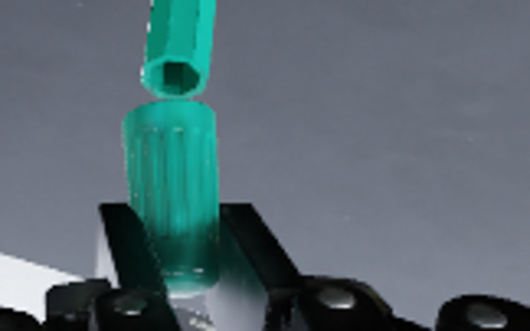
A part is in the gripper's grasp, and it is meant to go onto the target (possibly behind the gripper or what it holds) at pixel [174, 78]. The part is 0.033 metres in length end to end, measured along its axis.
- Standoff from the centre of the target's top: 9 mm

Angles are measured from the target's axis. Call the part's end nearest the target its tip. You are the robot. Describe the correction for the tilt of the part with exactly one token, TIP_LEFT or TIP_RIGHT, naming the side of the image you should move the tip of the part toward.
TIP_RIGHT

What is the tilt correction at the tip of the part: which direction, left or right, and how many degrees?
Right, 9°

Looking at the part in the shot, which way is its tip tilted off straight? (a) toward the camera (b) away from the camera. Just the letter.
a

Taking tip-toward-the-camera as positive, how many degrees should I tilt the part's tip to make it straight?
-12 degrees
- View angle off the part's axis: 65°
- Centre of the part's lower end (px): x=167, y=119
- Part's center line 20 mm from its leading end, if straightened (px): x=157, y=210
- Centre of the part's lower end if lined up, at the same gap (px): x=170, y=116
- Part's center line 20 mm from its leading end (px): x=174, y=221
